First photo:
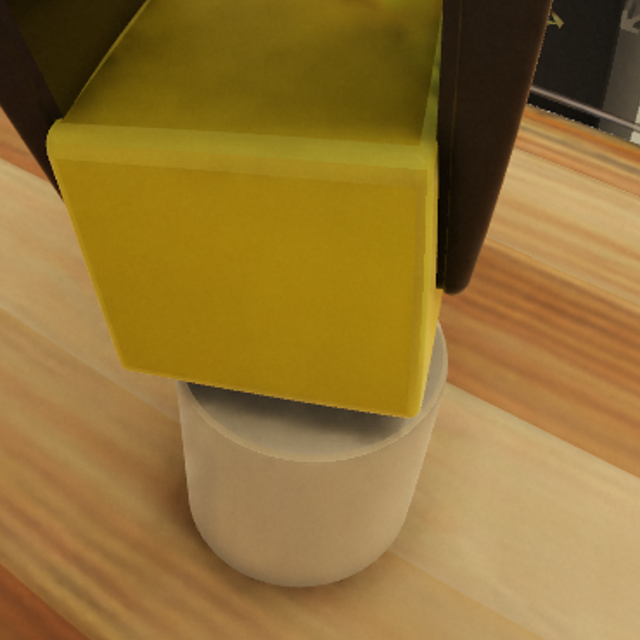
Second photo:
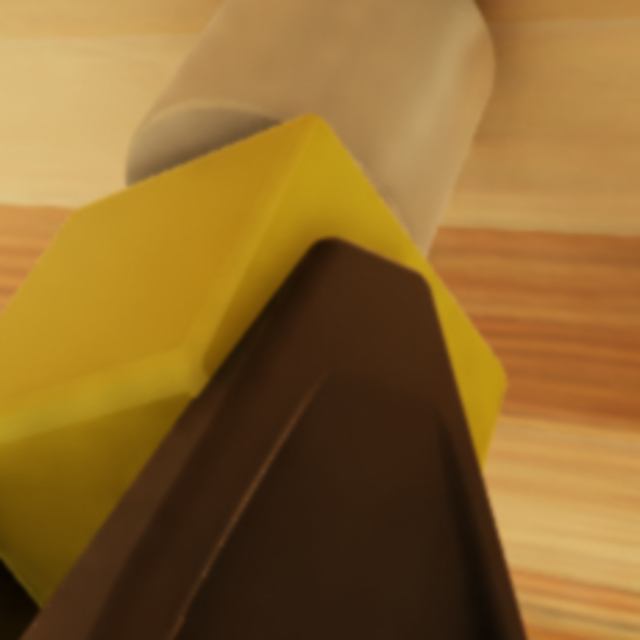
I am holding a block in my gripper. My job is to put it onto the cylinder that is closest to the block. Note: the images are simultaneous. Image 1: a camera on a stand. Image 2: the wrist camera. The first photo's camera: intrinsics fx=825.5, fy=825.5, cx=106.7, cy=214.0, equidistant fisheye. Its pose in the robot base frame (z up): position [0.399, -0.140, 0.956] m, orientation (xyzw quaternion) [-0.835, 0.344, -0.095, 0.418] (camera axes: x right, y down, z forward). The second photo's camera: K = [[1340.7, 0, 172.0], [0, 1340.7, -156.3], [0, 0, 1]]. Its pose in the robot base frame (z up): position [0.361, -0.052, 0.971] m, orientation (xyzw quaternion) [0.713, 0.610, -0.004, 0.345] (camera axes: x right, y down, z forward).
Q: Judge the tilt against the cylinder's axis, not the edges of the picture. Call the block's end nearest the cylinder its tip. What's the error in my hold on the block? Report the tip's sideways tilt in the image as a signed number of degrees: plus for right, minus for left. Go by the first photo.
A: 6°

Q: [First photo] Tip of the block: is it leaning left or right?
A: Right.
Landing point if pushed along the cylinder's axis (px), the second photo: (299, 251)
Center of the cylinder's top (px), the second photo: (260, 229)
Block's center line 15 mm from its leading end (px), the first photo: (288, 175)
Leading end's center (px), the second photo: (283, 284)
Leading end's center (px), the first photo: (301, 288)
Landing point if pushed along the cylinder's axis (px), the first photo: (300, 314)
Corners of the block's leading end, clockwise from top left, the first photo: (212, 185), (456, 208), (417, 427), (120, 375)

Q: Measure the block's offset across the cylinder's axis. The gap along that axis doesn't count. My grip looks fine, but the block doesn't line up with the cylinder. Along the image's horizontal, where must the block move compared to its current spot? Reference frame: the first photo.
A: To the right of it.

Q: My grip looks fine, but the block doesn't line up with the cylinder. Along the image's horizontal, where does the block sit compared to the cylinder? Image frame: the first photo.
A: To the left of it.

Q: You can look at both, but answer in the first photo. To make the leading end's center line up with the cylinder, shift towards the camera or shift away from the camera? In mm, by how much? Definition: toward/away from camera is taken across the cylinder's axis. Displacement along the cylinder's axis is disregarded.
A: 3.7 mm towards

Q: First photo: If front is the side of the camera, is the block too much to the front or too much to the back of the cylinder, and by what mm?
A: Too much to the back, 3.7 mm.
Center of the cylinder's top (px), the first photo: (312, 341)
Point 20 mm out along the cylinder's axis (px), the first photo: (321, 189)
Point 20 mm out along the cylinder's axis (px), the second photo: (166, 405)

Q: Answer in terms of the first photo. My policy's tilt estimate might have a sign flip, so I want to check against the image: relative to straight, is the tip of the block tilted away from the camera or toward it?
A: The tip is tilted away from the camera.

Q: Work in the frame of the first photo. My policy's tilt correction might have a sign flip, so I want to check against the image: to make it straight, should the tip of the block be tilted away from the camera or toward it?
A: The tip should be tilted toward the camera.
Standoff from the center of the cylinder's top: 4.0 mm

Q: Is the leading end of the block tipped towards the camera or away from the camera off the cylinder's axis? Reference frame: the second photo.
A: Away

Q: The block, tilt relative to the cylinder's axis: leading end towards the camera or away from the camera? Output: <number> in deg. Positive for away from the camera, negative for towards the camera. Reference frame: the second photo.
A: 6
